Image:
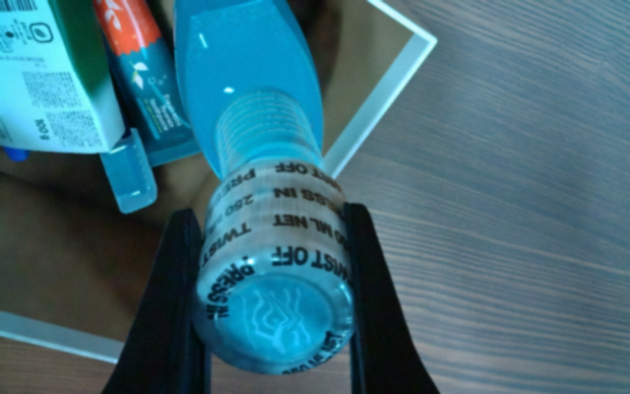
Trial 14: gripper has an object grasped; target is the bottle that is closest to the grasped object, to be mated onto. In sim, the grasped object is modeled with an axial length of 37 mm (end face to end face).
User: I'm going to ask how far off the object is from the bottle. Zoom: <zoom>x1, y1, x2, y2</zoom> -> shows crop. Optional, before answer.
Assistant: <zoom>140, 60, 440, 360</zoom>
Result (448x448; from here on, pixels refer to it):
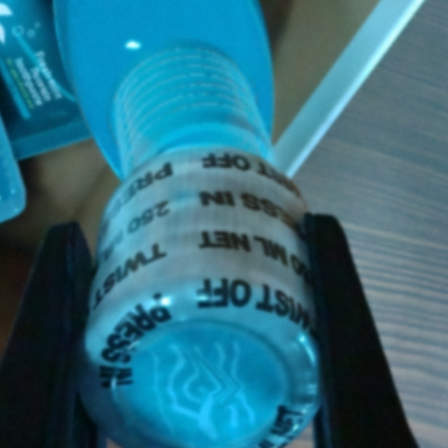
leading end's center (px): x=207, y=226
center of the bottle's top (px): x=205, y=187
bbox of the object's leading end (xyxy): [108, 139, 306, 305]
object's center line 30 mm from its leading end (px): x=202, y=354
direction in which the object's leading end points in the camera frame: [-0.03, -0.53, 0.85]
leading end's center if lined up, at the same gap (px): x=209, y=202
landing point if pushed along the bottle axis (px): x=203, y=211
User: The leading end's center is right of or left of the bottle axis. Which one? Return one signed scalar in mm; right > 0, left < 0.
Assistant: -1.2
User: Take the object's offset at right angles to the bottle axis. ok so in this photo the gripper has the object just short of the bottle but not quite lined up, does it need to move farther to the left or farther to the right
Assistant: farther to the right
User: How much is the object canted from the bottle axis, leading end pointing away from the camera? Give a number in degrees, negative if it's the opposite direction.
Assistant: 6
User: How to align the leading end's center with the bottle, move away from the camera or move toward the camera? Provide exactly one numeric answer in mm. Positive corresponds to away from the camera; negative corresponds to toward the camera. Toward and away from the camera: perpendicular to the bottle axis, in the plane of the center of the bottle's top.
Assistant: -4.5
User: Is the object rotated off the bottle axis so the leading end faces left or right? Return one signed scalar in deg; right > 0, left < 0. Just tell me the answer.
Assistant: 9
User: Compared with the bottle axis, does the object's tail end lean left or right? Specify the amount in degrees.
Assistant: left, 9°
